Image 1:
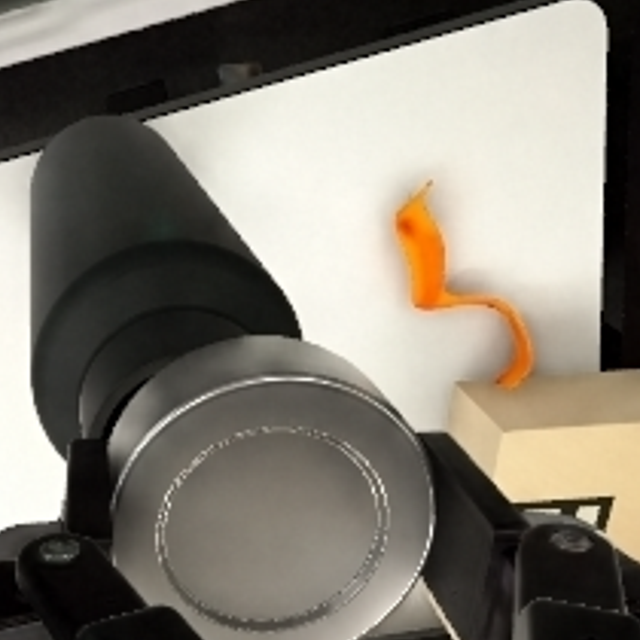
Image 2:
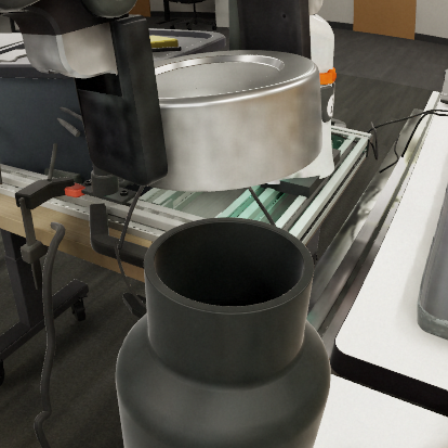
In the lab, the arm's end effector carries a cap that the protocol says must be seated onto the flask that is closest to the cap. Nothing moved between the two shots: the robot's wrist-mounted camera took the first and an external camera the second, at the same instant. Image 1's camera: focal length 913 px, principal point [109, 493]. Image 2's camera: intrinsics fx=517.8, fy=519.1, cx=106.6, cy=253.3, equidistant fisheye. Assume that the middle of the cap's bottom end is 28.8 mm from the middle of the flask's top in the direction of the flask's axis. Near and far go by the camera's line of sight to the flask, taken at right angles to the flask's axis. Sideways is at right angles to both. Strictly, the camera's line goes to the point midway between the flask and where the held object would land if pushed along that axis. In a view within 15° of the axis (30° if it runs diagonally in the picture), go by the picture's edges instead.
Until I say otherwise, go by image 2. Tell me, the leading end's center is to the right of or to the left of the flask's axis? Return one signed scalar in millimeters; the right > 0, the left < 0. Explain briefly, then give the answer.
Leading end at [218, 148], flask at [229, 258]
Gap along the axis ≈ 28.8 mm
Pushed straight on, it lands at [219, 238]
Its miss has a component of 10.6 px to the left
Scale that way ≈ 3.43 px/mm
Offset = 10.6 / 3.43 = 3.1 mm
So: -3.1
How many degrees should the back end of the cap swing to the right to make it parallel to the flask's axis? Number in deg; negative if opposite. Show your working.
Leading end at [218, 148]
20 mm back along its center line: [210, 76]
If it were straight, that would be at [217, 76]
The difference has a component of 7.2 px to the left
At about 3.85 px/mm, that's 7.2 / 3.85 = 1.9 mm
Its back end leans asin(1.9 / 20) = 5° that way, so its leading end points to the right
So: +5
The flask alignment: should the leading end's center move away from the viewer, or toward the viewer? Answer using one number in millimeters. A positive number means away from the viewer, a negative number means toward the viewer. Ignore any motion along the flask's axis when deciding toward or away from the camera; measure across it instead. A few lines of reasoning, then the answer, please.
Image 2: leading end at [218, 148], flask at [229, 258]
Image 1: leading end at [251, 480], flask at [194, 455]
Let g be the gap along the axis, d the offset away from image 2's camera, and s the offset to the right in image 2
s ≈ -3.1 mm
In image 2 it looks 29.8 mm out along the axis: 0.84 g + 0.55 d + 0.01 s = 29.8
In image 1 it looks 8.5 mm across the axis (right is positive): 0.92 d + 0.39 s = 8.5
Solving: g = 28.6 mm, d = 10.6 mm
So: -10.6
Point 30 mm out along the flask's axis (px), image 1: [218, 527]
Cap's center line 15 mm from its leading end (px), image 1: [265, 516]
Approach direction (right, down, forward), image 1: [-0.08, -0.50, 0.86]
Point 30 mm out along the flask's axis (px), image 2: [230, 158]
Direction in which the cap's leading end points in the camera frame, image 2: [0.19, 0.85, 0.50]
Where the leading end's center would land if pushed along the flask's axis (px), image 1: [223, 415]
